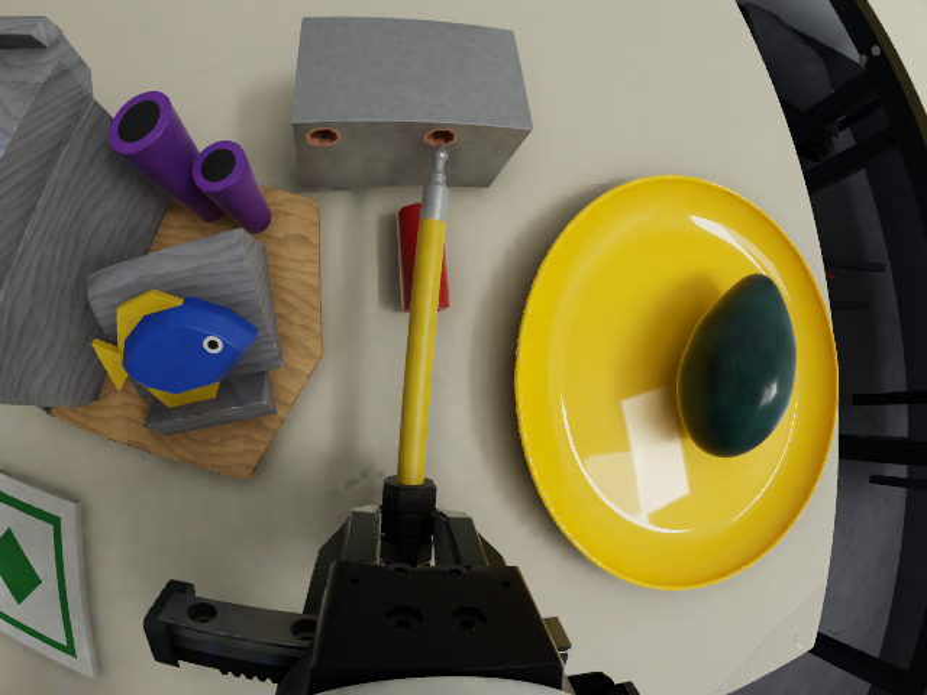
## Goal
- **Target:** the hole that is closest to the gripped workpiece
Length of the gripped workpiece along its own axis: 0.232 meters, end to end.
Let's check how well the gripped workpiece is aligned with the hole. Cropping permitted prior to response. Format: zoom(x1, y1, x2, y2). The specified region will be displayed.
zoom(340, 90, 490, 240)
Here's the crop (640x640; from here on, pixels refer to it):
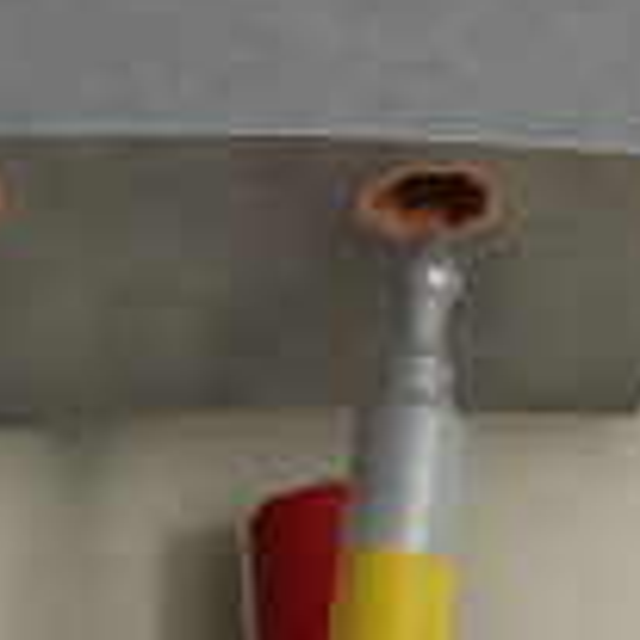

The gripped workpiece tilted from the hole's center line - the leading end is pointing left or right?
right

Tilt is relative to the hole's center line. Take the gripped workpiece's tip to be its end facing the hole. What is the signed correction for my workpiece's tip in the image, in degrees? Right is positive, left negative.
-10°

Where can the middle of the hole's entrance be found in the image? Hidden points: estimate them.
[429, 203]

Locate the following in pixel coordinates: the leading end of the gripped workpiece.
[431, 235]

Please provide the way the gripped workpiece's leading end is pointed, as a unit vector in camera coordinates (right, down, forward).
[0.09, -1.00, 0.03]

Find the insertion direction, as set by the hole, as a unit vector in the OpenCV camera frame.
[-0.09, -0.99, 0.09]

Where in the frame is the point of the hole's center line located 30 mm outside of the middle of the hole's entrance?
[458, 516]

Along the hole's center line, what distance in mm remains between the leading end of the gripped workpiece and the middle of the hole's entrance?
3.5 mm

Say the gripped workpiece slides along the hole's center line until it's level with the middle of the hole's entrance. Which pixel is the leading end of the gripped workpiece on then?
[427, 201]
